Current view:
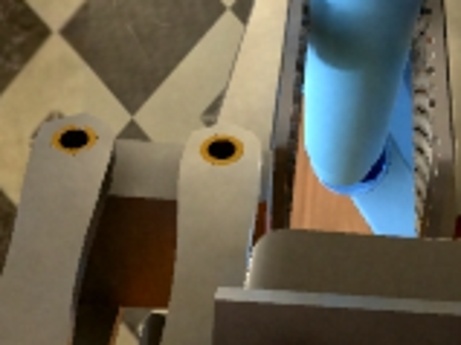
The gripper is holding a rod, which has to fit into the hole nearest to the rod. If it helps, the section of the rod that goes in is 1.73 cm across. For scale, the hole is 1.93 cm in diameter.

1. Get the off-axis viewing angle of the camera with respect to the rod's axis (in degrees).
17 degrees

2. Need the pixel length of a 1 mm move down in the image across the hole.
3.6

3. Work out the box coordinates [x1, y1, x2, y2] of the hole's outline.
[317, 120, 385, 189]

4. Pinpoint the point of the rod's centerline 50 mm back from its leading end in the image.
(350, 96)

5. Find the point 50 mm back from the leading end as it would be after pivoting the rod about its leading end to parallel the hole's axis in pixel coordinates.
(316, 169)

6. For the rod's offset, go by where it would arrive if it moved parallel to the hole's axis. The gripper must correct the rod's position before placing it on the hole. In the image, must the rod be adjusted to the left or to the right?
To the right

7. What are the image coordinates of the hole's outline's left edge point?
(317, 155)

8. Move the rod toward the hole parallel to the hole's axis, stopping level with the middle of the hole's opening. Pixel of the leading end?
(343, 156)

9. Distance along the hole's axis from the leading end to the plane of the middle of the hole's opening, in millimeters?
Hard to tell when looking along the axis: about 0 to 12 mm. A look from the side would help.

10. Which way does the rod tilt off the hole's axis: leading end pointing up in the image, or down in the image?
down

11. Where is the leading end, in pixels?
(341, 157)

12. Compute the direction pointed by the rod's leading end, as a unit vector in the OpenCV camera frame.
[-0.07, 0.39, 0.92]

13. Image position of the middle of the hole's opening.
(351, 155)

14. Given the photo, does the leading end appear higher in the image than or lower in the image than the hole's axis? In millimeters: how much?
0 mm
